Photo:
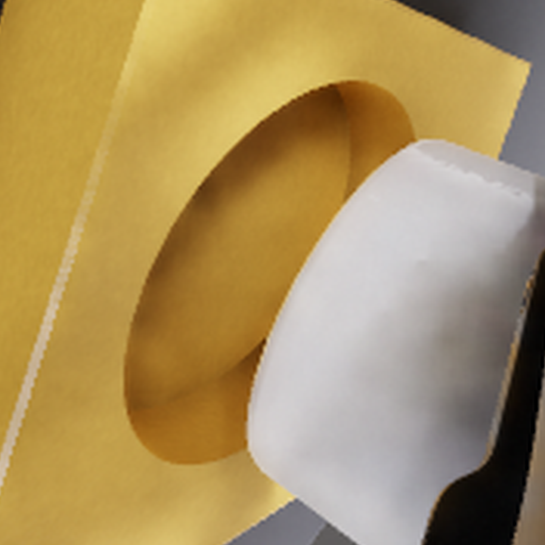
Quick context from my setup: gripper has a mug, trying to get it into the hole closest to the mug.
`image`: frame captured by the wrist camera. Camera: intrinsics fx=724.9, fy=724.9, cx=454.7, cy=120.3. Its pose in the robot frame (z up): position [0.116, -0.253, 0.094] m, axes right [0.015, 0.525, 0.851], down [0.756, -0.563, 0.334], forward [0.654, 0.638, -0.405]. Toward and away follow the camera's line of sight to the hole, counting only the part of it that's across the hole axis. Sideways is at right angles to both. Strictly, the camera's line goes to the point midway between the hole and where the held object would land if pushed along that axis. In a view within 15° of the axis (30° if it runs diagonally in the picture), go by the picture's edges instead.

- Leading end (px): (360, 294)
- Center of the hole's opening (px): (302, 269)
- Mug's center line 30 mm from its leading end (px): (494, 366)
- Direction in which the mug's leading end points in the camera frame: [-0.88, -0.38, 0.29]
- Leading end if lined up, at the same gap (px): (328, 283)
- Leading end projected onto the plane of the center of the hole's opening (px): (336, 281)
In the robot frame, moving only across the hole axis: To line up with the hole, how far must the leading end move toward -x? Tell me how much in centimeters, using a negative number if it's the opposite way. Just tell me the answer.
1.23
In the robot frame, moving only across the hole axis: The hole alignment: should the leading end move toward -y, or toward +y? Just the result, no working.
-y
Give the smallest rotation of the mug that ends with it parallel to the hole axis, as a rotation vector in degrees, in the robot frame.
[3, -7, 0]
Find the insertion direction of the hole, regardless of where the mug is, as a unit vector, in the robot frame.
[0.00, 0.00, -1.00]
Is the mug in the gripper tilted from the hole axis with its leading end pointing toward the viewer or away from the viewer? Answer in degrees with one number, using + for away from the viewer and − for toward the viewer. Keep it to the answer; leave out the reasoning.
-7
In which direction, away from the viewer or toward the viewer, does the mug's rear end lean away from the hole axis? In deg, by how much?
Away, 7 degrees
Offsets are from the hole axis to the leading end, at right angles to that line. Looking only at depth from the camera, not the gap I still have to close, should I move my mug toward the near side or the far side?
Toward the near side.
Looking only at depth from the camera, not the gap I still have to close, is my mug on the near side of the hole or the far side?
It's on the far side.
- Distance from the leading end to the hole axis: 1.44 cm
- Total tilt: 7 degrees
